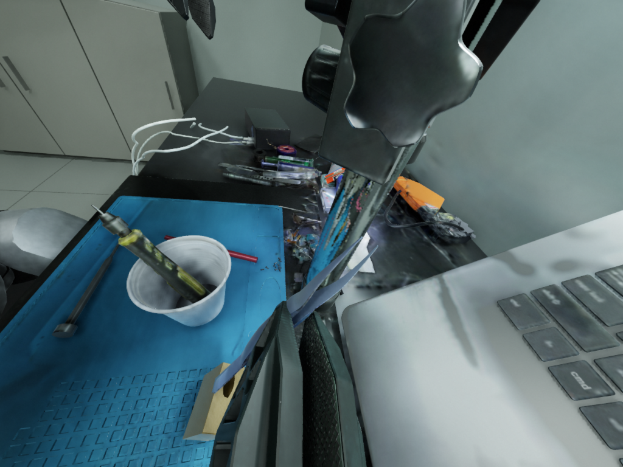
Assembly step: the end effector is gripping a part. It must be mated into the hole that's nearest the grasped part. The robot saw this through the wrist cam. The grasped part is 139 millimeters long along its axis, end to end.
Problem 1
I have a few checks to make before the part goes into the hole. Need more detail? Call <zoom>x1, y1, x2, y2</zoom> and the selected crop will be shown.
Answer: <zoom>140, 340, 240, 440</zoom>
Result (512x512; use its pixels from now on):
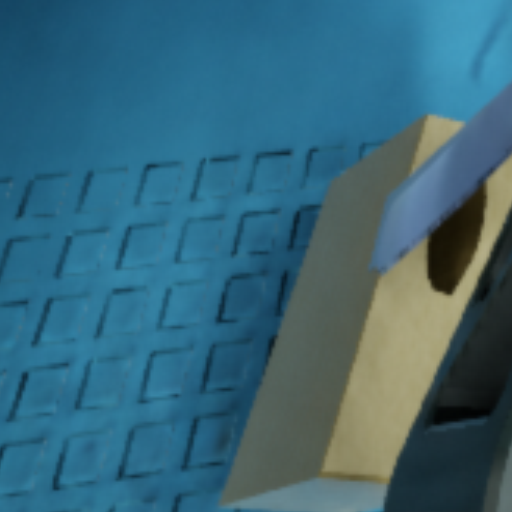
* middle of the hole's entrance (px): [457, 225]
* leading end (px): [382, 234]
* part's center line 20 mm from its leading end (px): [447, 175]
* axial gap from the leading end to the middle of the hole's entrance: 1.7 mm
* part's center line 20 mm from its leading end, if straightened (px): [447, 195]
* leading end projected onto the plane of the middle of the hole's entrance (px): [377, 237]

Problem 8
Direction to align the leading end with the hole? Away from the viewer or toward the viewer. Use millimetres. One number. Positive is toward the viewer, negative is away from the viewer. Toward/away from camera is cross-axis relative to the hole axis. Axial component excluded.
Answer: -9.4

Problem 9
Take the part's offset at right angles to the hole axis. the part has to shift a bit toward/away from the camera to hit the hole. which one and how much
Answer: away, 9.4 mm

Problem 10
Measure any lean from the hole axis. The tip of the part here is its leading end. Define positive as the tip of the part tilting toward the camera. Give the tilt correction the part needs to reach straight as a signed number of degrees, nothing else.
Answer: -2

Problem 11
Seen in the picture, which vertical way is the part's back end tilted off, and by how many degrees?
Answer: Up, 5°
